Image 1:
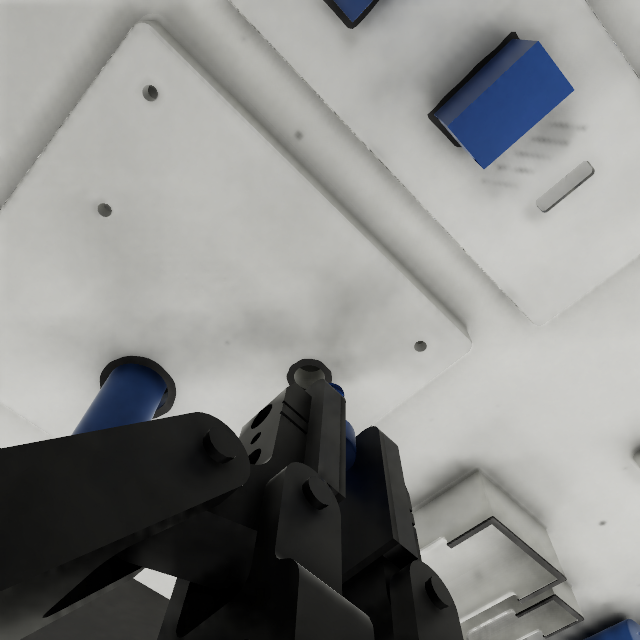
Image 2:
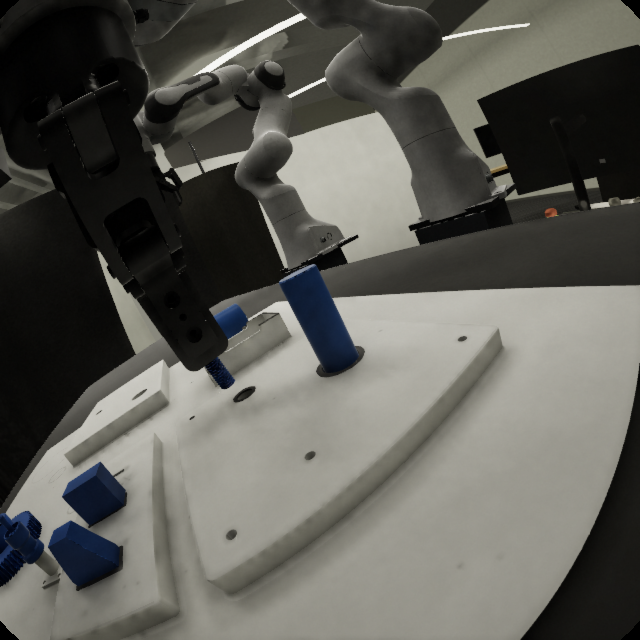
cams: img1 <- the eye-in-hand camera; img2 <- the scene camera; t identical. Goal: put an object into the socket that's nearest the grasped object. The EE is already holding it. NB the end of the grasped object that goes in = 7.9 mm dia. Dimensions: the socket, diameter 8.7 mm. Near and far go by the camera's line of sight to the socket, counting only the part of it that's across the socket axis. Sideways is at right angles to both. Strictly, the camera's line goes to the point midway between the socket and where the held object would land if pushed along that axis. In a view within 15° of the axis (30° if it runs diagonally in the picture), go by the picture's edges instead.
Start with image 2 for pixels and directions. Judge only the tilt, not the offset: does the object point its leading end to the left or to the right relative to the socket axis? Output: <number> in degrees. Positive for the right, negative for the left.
+4.5
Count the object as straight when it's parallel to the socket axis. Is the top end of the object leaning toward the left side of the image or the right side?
Left side
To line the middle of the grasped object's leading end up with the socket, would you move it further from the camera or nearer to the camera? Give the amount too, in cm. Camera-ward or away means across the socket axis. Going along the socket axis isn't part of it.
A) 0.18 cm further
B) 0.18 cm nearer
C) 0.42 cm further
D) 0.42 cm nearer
D
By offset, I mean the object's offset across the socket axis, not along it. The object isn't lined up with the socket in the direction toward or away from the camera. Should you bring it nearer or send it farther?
Nearer
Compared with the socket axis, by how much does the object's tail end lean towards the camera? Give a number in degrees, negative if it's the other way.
+5.0
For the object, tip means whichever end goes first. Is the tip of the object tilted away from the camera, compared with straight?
Yes
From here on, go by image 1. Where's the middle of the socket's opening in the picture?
(309, 378)
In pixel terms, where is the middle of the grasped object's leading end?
(329, 394)
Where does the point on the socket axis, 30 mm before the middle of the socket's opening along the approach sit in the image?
(304, 451)
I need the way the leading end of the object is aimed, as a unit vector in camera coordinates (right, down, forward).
[0.02, -0.37, 0.93]
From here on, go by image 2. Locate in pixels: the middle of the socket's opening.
(244, 394)
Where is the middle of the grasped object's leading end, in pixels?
(228, 384)
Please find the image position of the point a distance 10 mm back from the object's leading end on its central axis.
(216, 368)
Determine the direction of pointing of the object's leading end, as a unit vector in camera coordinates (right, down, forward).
[0.45, 0.81, 0.37]
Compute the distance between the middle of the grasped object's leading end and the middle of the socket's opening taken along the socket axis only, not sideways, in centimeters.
0.69
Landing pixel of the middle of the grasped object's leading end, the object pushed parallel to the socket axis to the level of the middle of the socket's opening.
(235, 395)
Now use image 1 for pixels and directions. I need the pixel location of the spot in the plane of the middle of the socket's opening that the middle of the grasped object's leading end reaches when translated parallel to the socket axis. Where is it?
(329, 380)
